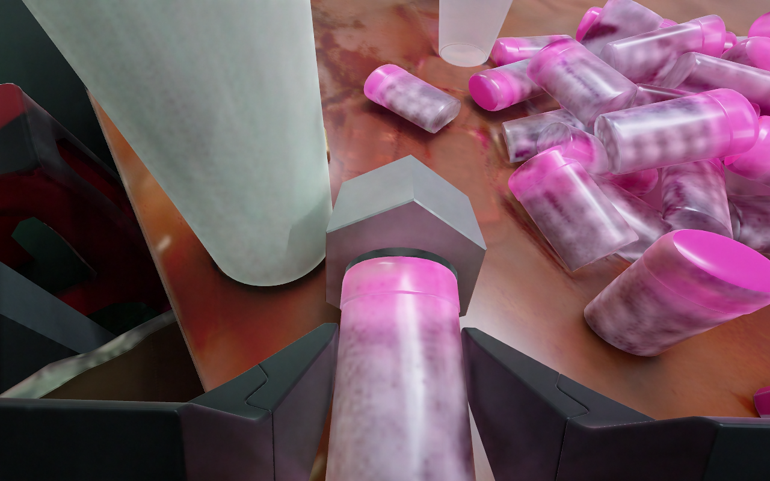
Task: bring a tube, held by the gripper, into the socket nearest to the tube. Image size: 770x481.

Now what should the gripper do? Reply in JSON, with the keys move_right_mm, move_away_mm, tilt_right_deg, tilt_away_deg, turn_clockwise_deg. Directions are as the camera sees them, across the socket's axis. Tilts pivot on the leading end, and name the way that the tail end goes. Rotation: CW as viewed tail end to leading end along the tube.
{"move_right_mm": 0.4, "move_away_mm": 7.1, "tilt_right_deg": 0, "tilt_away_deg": -20, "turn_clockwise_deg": 0}
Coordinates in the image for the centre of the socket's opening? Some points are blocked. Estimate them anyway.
(400, 277)
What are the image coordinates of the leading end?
(399, 270)
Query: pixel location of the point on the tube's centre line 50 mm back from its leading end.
(400, 438)
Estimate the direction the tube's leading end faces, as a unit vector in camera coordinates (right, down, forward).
[0.02, -0.80, 0.59]
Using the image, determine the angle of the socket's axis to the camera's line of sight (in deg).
39 deg
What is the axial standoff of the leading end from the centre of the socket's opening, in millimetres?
5 mm
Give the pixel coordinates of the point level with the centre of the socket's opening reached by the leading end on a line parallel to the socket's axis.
(399, 261)
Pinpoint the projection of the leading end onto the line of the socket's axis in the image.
(400, 286)
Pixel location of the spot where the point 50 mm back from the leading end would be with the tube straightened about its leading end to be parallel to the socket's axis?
(399, 410)
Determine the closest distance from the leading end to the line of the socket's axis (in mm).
7 mm
